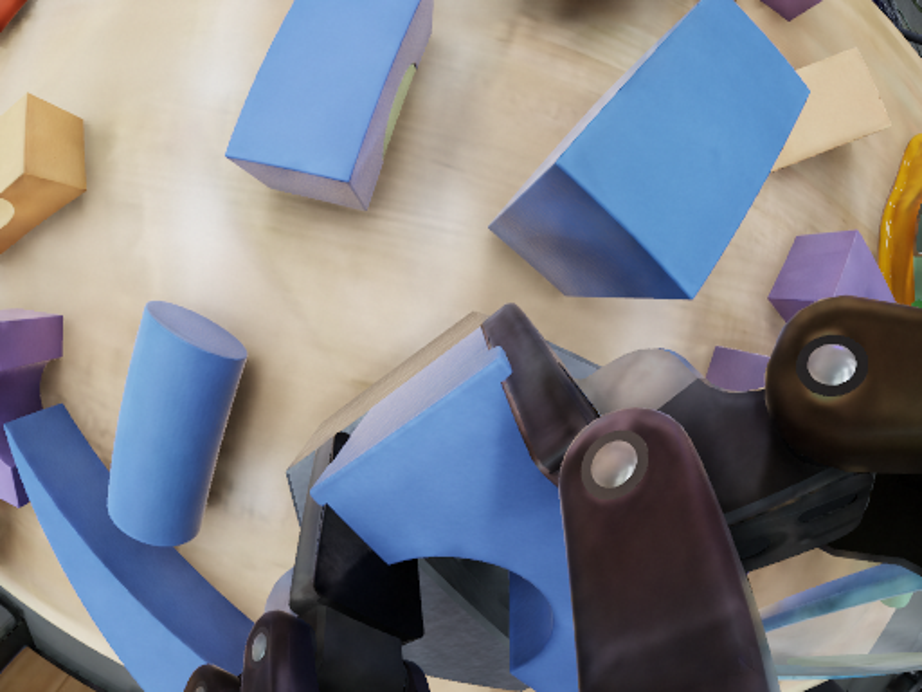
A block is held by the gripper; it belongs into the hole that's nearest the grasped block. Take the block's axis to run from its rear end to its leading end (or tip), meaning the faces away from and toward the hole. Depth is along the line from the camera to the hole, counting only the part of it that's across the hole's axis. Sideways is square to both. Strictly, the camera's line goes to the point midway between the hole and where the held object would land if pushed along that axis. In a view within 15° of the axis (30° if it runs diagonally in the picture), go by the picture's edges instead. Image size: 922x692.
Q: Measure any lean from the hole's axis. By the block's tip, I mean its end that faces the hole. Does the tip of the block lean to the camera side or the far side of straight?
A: It leans to the camera side, by 2°.
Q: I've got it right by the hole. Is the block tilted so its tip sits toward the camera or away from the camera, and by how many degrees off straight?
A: Tip toward the camera, 2°
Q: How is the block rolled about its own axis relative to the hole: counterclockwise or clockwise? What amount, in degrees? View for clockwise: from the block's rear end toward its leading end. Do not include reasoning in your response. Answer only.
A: 2 deg counterclockwise
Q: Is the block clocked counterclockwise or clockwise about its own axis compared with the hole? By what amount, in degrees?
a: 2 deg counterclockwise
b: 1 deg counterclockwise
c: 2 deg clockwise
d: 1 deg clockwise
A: a
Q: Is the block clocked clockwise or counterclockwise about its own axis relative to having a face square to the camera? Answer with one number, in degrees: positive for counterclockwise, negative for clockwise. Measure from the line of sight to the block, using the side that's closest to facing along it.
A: 28
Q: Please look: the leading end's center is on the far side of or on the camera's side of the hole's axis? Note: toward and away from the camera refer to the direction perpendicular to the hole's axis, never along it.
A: camera's side
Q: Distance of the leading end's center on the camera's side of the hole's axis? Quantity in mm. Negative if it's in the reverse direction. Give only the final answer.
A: 23.6
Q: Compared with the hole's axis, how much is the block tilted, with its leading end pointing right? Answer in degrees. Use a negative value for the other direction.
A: 12
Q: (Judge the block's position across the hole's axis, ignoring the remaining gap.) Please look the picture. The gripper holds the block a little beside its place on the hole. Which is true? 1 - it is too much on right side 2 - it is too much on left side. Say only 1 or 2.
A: 1
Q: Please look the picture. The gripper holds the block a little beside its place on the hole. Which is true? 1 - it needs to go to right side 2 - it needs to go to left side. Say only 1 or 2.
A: 2
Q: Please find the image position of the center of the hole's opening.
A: (515, 556)
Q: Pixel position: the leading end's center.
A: (526, 481)
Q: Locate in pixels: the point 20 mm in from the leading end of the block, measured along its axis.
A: (531, 531)
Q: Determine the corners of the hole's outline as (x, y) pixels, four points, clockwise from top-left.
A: (369, 501), (496, 412), (628, 588), (526, 654)
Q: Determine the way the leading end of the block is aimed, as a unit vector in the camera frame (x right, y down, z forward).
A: [0.08, -0.23, 0.97]
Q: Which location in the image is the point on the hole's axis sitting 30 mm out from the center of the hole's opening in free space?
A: (543, 628)
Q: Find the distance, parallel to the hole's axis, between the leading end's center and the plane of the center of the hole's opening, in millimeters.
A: 5.4 mm
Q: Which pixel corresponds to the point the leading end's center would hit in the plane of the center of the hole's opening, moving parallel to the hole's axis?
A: (521, 473)
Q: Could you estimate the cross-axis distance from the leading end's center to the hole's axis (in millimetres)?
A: 25.9
